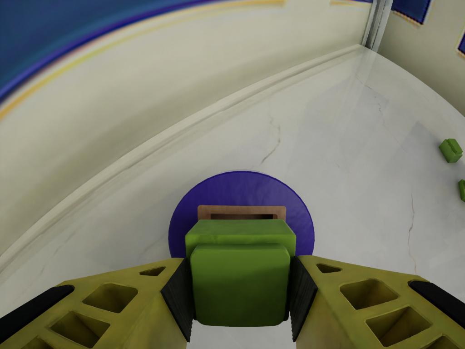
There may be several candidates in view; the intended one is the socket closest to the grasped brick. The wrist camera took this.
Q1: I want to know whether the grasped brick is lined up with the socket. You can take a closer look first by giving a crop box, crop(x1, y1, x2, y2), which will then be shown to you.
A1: crop(140, 130, 330, 320)
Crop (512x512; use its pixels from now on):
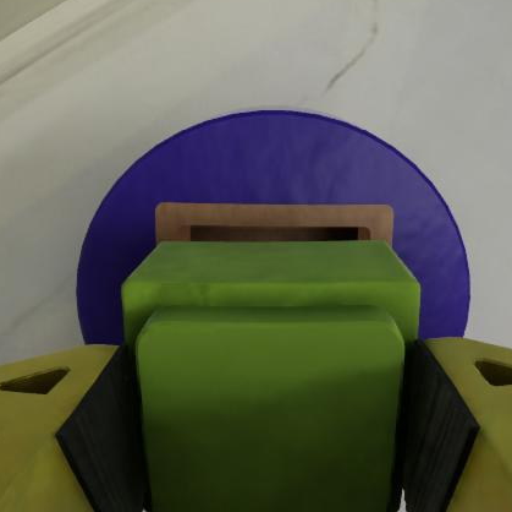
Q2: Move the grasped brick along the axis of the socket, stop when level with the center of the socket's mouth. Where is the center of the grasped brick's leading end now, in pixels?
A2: [273, 295]
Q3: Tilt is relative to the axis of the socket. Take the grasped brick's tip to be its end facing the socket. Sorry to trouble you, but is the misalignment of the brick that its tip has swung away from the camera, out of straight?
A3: Yes
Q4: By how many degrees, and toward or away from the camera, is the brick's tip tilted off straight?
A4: 3 degrees, away from the camera.
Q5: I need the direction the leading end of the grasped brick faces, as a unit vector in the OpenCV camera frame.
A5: [0.05, -0.02, 1.00]
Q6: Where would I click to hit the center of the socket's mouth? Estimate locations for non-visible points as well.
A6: [272, 316]
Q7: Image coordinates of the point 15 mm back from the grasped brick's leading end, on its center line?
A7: [271, 399]
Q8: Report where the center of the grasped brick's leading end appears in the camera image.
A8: [273, 348]
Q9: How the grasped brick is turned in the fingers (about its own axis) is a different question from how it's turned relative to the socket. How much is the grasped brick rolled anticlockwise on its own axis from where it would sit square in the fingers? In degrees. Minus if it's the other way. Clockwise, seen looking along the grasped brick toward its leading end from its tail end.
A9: -1
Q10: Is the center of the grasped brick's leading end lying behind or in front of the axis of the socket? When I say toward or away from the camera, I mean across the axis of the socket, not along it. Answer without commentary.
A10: in front
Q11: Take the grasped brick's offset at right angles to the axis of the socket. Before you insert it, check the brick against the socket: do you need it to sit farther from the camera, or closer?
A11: Farther
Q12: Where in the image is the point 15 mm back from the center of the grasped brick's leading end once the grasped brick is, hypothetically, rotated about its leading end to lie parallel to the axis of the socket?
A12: [272, 404]
